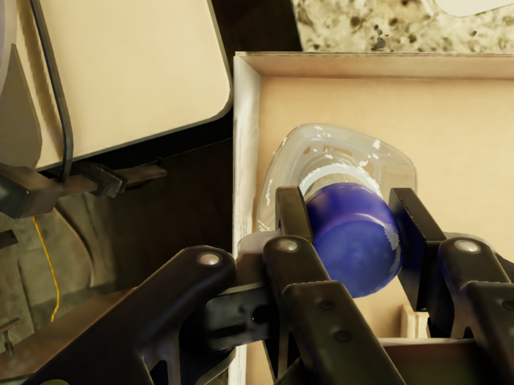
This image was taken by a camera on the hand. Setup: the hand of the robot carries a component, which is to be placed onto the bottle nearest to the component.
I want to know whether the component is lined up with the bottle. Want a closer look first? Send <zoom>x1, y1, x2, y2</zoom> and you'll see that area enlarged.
<zoom>280, 140, 420, 280</zoom>
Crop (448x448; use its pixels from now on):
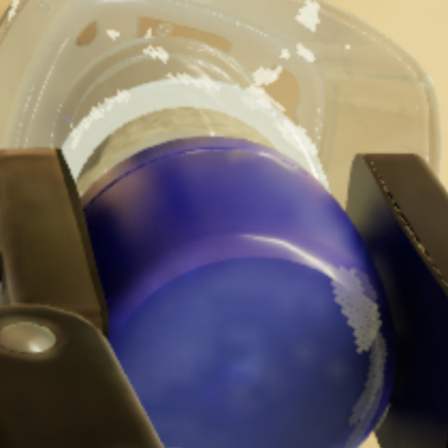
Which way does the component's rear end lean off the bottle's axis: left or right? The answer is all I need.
right
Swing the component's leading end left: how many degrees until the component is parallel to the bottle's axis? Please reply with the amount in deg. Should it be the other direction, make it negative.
-9
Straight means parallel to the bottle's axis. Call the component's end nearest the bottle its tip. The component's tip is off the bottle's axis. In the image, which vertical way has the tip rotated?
Up
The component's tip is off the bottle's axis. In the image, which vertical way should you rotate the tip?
Down
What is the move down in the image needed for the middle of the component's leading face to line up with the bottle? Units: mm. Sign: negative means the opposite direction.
-1.8
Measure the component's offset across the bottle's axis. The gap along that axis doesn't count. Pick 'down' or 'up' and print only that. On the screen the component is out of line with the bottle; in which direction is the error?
down
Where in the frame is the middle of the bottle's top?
(190, 241)
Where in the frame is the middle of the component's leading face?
(197, 269)
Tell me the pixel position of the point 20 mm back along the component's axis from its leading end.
(238, 372)
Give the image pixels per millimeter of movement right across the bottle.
9.7
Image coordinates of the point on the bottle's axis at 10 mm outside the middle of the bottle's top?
(193, 252)
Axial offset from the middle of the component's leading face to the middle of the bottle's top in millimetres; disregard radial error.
Unclear when looking along the axis: probably 0 to 16 mm. A look from the side would settle it.
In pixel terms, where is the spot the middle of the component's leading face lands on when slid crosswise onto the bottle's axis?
(193, 251)
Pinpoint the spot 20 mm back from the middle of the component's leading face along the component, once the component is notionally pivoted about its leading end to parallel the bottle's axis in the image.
(205, 297)
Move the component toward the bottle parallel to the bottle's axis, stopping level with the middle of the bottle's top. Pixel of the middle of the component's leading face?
(193, 258)
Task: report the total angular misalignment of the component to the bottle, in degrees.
22°
